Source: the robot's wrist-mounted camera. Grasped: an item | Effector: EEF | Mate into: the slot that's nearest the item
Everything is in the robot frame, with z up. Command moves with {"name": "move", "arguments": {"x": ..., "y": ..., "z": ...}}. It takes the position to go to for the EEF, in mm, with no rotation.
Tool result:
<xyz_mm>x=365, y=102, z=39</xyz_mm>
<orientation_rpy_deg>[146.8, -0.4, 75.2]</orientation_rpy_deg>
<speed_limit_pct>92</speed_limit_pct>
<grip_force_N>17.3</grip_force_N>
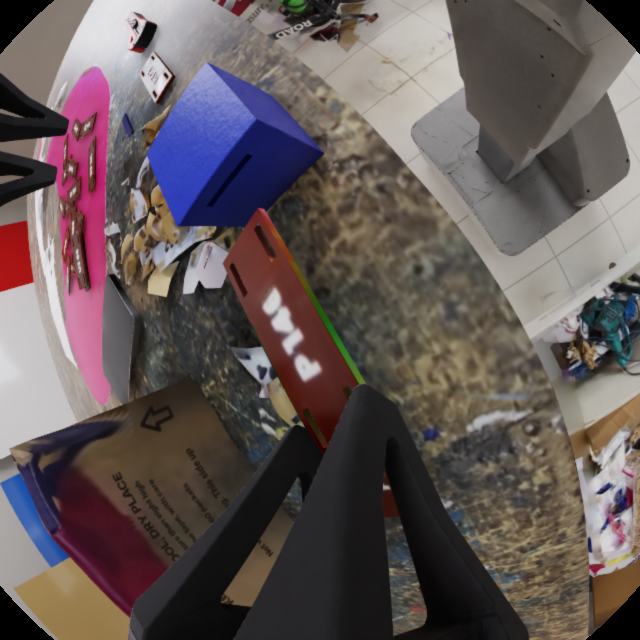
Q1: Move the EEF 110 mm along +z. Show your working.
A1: Now at x=365, y=102, z=39
Move by x=0, y=0, z=110
x: 365 + 0 = 365
y: 102 + 0 = 102
z: 39 + 110 = 149
So: {"name": "move", "arguments": {"x": 365, "y": 102, "z": 149}}
